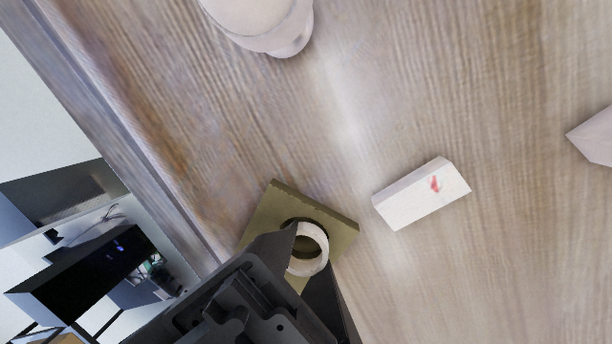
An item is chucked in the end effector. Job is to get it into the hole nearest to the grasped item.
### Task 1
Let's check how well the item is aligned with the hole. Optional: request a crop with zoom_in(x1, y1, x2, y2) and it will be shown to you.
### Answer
zoom_in(270, 200, 370, 300)
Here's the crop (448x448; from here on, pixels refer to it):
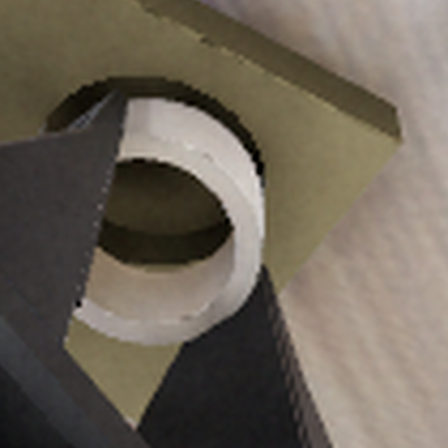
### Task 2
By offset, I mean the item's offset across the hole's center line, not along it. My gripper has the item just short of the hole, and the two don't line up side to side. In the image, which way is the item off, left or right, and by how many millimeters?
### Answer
Right, 2.2 mm
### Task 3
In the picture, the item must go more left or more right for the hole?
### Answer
More left
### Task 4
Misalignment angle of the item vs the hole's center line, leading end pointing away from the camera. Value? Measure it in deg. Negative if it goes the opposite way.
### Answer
10
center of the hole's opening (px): (148, 175)
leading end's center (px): (155, 197)
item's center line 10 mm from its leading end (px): (148, 226)
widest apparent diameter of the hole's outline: 234 px
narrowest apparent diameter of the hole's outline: 185 px
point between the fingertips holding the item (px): (172, 204)
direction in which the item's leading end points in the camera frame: [0.12, -0.19, 0.98]
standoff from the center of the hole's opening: 4.1 mm
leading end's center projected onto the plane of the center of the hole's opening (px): (157, 183)
